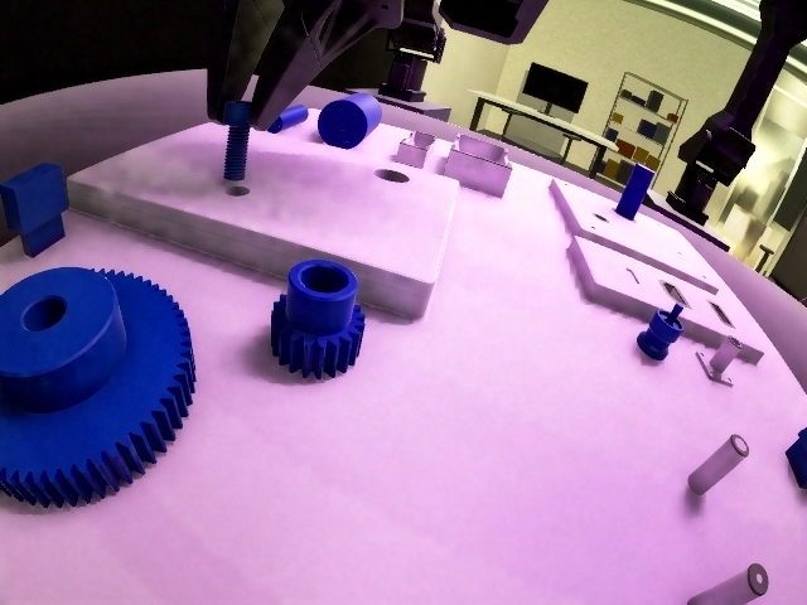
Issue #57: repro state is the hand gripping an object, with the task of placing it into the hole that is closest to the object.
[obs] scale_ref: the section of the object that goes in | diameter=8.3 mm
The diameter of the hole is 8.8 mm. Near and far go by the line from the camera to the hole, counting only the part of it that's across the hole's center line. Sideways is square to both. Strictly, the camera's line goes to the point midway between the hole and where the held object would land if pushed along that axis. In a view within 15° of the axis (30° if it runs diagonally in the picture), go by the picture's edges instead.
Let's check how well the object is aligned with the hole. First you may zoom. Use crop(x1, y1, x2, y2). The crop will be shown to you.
crop(160, 60, 310, 210)
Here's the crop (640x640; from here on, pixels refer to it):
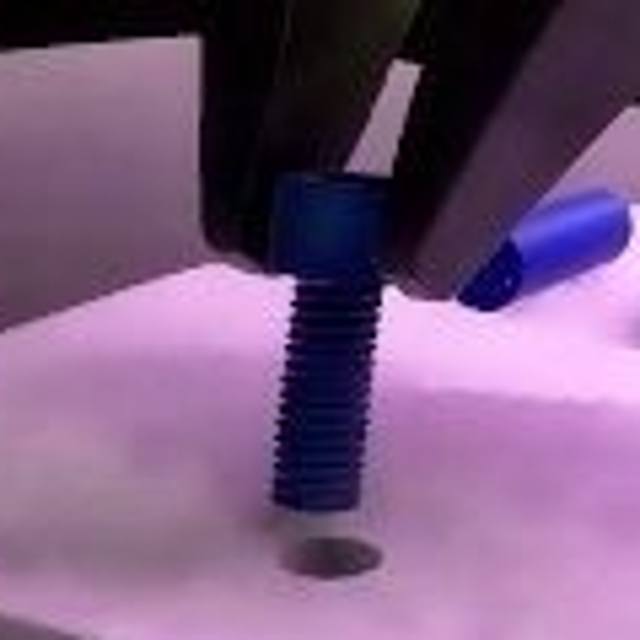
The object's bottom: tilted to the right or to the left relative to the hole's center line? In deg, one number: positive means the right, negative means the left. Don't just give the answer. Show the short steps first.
Bottom at (315, 501)
20 mm back along its center line: (341, 276)
If it were straight, that would be at (331, 279)
The difference has a component of 9.7 px to the right
At about 11.8 px/mm, that's 9.7 / 11.8 = 0.8 mm
Its rear end leans asin(0.8 / 20) = 2° that way, so its bottom points to the left
Answer: -2
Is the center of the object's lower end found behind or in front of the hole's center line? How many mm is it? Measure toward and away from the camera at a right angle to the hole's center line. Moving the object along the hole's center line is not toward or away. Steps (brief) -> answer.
Bottom at (315, 501), hole at (328, 556)
Gap along the axis ≈ 1.6 mm
Pushed straight in, it lands at (315, 519)
Its miss has a component of 36.7 px away from the viewer
Scale that way ≈ 4.32 px/mm
Offset = 36.7 / 4.32 = 8.5 mm
Answer: 8.5 mm behind
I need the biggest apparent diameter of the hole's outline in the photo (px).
105
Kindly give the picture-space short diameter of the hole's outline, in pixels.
41
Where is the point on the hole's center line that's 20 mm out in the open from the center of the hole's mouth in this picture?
(343, 324)
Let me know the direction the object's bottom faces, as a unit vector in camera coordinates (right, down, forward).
[-0.24, 0.83, 0.51]
